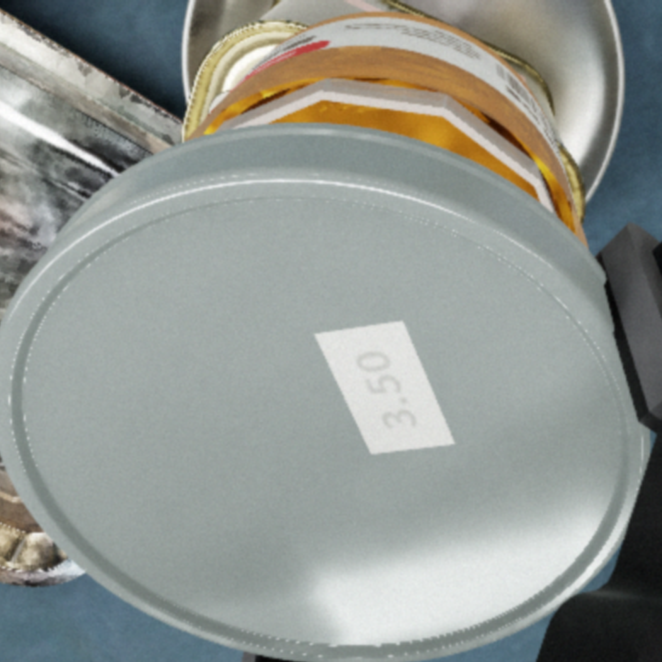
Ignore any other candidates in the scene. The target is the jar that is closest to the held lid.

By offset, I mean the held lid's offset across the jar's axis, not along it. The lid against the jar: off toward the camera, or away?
toward the camera
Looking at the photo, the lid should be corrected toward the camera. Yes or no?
No
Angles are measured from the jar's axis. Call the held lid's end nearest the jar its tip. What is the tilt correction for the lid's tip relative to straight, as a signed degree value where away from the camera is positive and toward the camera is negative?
+6°
